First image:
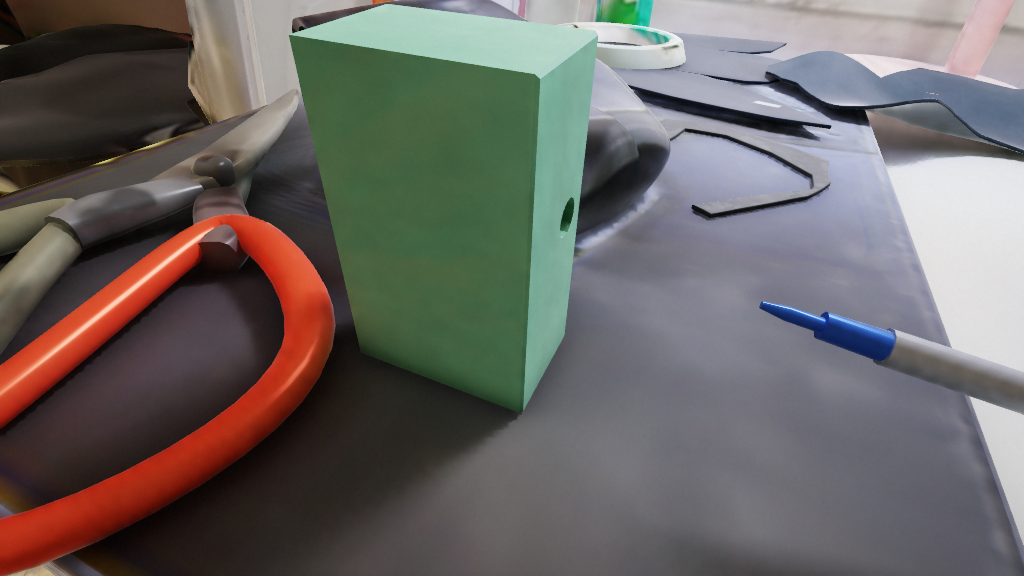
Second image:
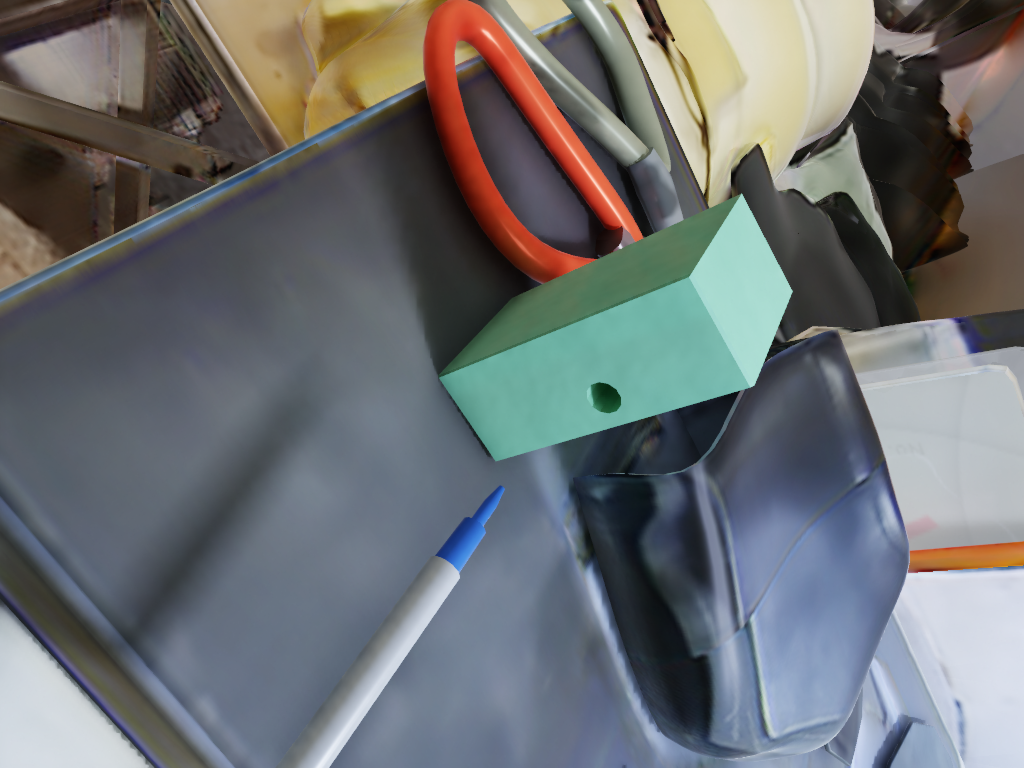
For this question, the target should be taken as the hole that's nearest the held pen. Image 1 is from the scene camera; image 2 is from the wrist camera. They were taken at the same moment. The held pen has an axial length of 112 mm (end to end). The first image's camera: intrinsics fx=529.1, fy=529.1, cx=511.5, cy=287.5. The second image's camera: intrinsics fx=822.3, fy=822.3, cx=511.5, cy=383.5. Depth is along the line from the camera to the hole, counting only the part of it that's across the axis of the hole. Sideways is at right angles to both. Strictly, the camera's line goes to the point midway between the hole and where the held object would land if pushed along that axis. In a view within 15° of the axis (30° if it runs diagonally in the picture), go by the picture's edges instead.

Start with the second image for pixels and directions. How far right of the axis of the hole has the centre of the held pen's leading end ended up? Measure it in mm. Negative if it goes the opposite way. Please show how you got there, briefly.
Leading end at (501, 488), hole at (603, 397)
Gap along the axis ≈ 33.6 mm
Pushed straight in, it lands at (576, 382)
Its miss has a component of 31.5 px left
Scale that way ≈ 5.08 px/mm
Offset = 31.5 / 5.08 = 6.2 mm
So: -6.2

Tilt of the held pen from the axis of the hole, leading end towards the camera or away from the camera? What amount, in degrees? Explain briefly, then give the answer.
Leading end at (501, 488)
50 mm back along its center line: (312, 753)
If it were straight, that would be at (324, 738)
The difference has a component of 23.6 px away from the camera
At about 3.13 px/mm, that's 23.6 / 3.13 = 7.5 mm
Its back end leans asin(7.5 / 50) = 9° that way, so its leading end points towards the camera
So: 9 degrees towards

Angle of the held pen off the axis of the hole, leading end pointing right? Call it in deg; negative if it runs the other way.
0
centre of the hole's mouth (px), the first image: (567, 217)
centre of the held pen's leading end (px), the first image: (760, 304)
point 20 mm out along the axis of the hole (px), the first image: (682, 246)
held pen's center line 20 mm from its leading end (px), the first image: (898, 351)
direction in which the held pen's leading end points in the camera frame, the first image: [-0.93, -0.33, 0.17]
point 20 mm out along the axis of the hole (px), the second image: (564, 458)
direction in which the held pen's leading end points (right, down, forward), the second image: [0.49, -0.62, 0.62]
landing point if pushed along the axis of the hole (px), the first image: (555, 249)
